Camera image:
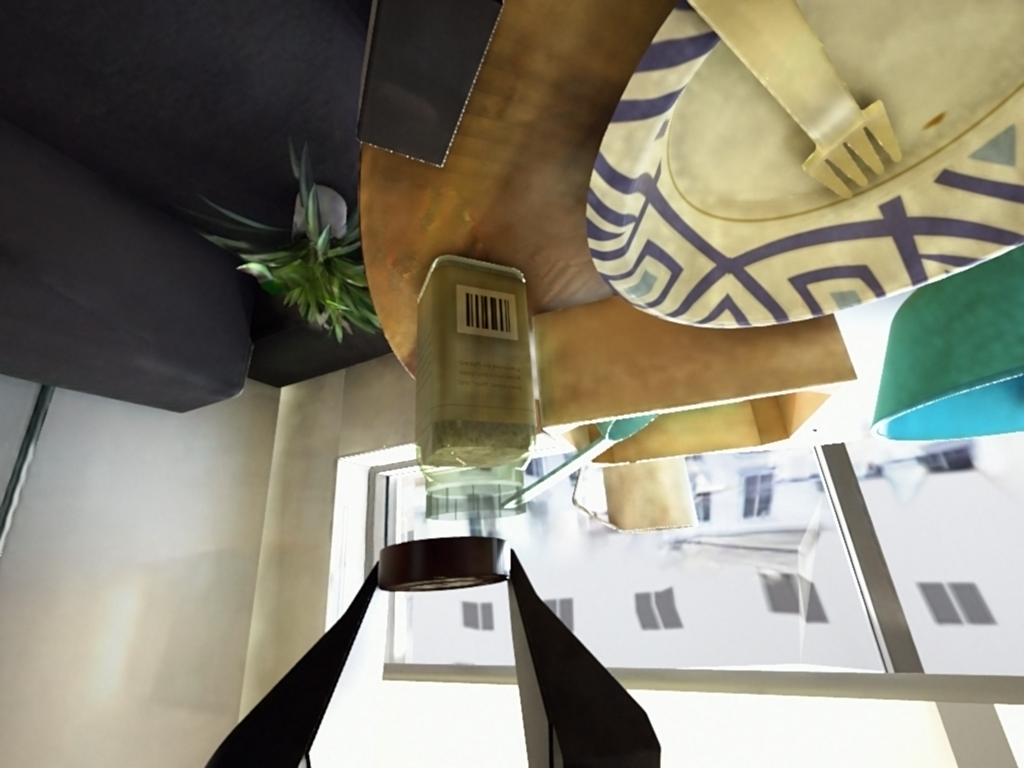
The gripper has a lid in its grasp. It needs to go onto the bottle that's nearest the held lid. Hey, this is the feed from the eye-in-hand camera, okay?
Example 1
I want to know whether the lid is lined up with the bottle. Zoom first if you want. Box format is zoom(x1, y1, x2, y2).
zoom(330, 410, 640, 720)
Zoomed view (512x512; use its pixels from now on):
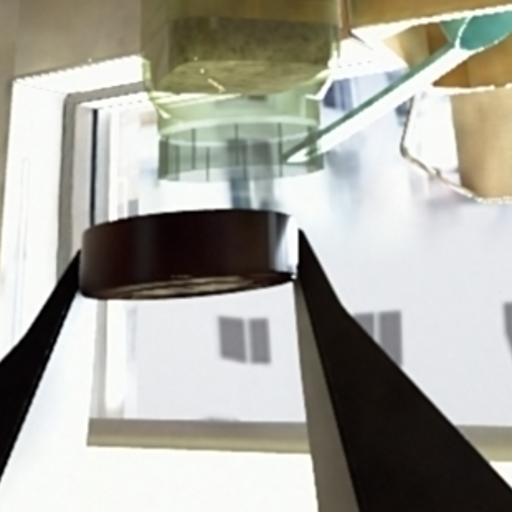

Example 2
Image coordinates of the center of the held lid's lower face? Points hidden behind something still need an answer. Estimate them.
(191, 227)

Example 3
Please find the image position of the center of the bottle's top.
(241, 174)

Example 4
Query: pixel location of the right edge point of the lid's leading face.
(296, 220)

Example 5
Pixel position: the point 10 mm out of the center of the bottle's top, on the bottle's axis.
(243, 219)

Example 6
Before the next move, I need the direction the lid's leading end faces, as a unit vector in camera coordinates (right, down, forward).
[-0.08, -0.88, 0.47]

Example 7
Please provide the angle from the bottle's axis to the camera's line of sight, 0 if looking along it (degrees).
85°

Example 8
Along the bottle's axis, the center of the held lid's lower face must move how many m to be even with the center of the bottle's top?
0.012 m

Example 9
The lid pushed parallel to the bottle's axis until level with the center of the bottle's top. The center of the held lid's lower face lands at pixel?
(190, 171)

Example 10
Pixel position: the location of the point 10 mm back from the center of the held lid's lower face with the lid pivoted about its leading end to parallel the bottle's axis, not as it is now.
(191, 279)

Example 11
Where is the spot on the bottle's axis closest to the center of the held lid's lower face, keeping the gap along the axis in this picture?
(243, 226)

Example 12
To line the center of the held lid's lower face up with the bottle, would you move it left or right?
Right

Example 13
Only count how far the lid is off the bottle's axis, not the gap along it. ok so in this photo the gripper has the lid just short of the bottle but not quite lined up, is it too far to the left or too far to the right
too far to the left

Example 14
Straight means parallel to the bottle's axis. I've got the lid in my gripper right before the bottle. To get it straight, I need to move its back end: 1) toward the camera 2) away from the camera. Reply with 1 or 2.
2

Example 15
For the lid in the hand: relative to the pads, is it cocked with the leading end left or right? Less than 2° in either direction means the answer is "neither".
neither

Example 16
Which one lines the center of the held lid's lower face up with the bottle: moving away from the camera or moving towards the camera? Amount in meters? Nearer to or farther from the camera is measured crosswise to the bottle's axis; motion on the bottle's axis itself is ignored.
Unclear from this view: somewhere between 0.005 m away and 0.022 m away. I'd look again from closer, or from another side.

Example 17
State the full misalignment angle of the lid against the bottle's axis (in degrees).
7°
